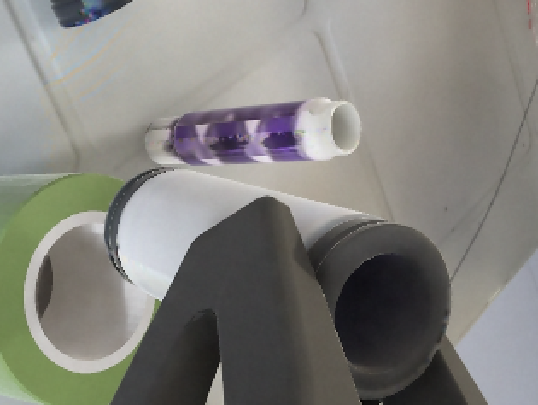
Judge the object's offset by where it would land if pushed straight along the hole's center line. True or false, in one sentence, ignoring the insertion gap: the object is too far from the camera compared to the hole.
True, it is too far from the camera.

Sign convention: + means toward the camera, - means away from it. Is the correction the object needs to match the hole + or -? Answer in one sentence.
The correction is +.

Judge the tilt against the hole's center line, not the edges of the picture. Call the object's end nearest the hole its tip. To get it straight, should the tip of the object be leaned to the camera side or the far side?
Lean it 14° to the camera side.

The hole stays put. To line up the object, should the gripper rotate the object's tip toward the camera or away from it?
Rotate the tip 14° toward the camera.

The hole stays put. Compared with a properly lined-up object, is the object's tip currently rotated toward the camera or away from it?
The tip is rotated 14° away from the camera.

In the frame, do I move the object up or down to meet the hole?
down

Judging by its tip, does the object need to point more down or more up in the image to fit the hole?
down
